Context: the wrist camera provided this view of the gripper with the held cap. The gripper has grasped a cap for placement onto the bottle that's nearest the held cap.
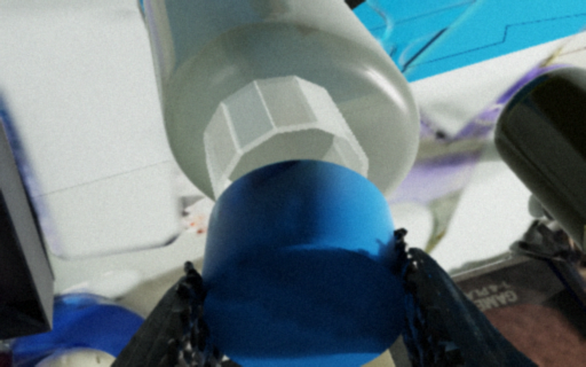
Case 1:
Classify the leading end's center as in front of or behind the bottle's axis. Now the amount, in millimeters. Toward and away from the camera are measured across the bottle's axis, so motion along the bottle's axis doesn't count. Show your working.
Leading end at (300, 234), bottle at (294, 188)
Gap along the axis ≈ 6.0 mm
Pushed straight on, it lands at (293, 215)
Its miss has a component of 24.1 px away from the viewer
Scale that way ≈ 3.37 px/mm
Offset = 24.1 / 3.37 = 7.2 mm
Answer: 7.2 mm behind
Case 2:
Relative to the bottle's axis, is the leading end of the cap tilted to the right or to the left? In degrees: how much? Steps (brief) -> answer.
Leading end at (300, 234)
20 mm back along its center line: (304, 311)
If it were straight, that would be at (330, 312)
The difference has a component of 23.6 px to the left
At about 5.58 px/mm, that's 23.6 / 5.58 = 4.2 mm
Its rear end leans asin(4.2 / 20) = 12° that way, so its leading end points to the right
Answer: 12° right
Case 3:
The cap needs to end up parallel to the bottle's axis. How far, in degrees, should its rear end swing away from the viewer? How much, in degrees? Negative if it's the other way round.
+7
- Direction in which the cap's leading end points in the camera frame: [-0.03, -0.61, 0.79]
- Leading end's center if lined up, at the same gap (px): (302, 208)
